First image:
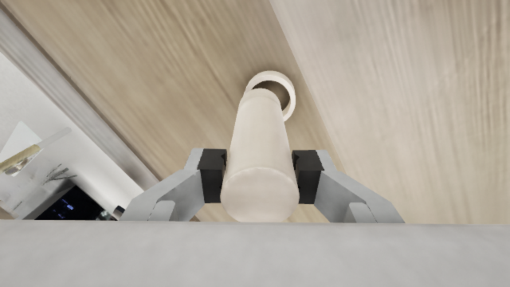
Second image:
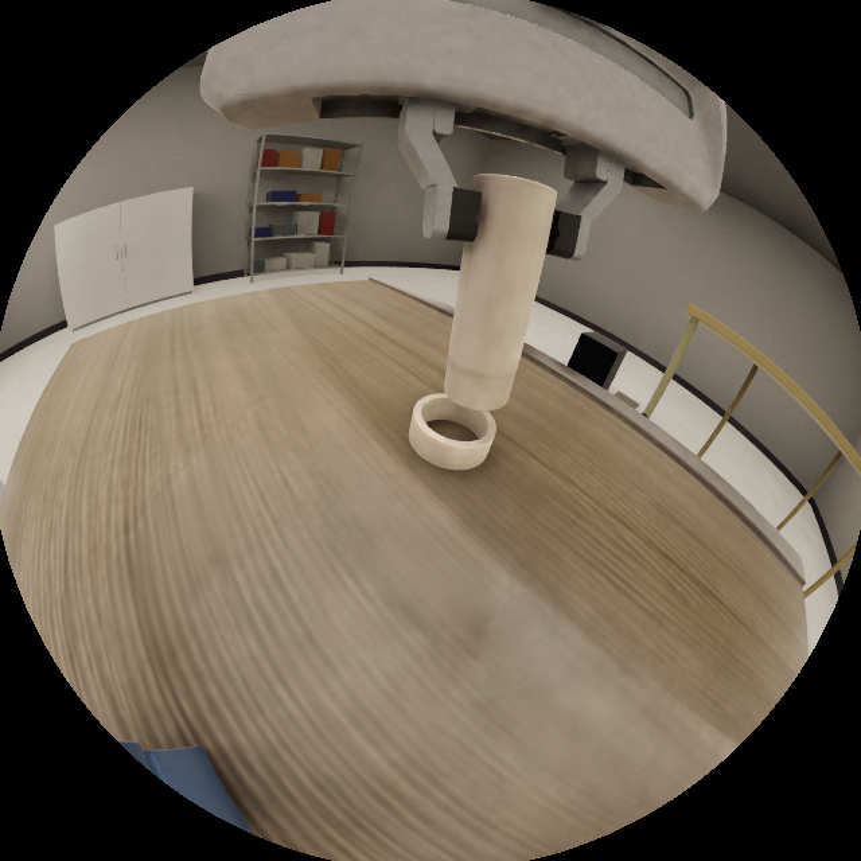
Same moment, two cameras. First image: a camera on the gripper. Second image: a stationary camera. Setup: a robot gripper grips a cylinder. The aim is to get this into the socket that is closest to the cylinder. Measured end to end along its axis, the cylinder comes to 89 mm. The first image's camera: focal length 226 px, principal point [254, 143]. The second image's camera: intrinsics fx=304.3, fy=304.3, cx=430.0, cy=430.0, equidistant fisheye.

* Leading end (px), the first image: [259, 108]
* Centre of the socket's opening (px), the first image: [269, 102]
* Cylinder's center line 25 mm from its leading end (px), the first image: [259, 123]
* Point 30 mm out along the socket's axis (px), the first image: [266, 118]
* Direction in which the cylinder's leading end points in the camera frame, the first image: [0.01, -0.51, 0.86]
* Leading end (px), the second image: [476, 392]
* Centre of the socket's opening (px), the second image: [455, 417]
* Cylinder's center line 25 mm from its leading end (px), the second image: [486, 341]
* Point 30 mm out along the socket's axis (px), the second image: [472, 360]
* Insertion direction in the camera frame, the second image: [-0.19, 0.77, 0.61]
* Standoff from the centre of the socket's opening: 15 mm
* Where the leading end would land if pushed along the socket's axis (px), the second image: [467, 418]
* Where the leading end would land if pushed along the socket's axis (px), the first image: [261, 101]

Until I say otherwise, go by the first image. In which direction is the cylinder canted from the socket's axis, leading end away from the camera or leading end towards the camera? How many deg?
1 degree away

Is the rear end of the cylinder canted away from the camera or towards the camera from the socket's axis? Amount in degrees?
1 degree towards

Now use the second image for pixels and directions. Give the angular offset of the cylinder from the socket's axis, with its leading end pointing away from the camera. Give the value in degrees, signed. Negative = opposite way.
3
